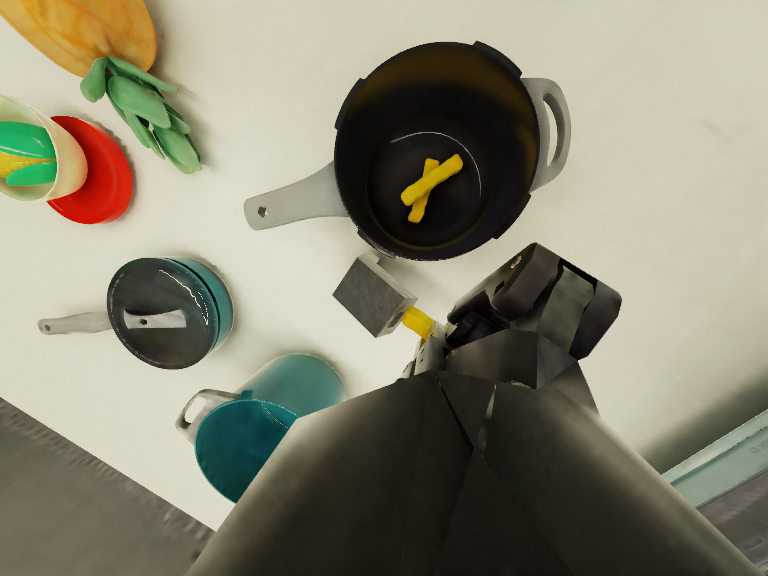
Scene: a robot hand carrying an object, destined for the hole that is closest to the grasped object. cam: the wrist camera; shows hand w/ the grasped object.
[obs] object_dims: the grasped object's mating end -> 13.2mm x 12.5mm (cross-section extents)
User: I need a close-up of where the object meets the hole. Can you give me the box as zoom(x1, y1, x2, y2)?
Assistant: zoom(350, 270, 450, 370)
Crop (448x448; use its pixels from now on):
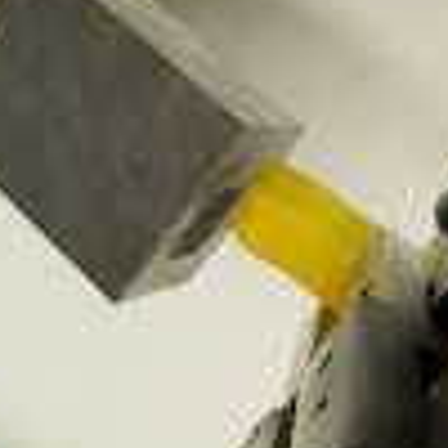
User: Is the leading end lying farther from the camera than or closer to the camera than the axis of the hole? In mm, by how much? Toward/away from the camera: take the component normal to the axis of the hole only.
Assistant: Hard to tell from this view: probably between 12.0 mm closer and 1.0 mm farther. I'd look again from closer, or from another side.
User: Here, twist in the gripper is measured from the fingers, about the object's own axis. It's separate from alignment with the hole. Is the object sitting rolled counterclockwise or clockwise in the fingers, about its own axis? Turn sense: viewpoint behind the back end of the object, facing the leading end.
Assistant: Counterclockwise
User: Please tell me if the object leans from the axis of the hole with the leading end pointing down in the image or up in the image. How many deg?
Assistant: Down, 3 deg
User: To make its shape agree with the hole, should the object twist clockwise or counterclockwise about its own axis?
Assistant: Clockwise
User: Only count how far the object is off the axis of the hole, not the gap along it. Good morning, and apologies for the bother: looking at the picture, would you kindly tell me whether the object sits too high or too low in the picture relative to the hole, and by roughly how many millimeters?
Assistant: Too high, by 8.7 mm
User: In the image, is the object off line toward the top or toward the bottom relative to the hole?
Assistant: Toward the top
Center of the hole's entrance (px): [206, 222]
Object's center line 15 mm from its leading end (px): [324, 247]
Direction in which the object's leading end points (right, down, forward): [-0.76, -0.59, 0.27]
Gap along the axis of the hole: 2.5 mm
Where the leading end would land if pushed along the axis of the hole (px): [236, 176]
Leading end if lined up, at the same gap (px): [217, 232]
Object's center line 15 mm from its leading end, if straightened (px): [320, 250]
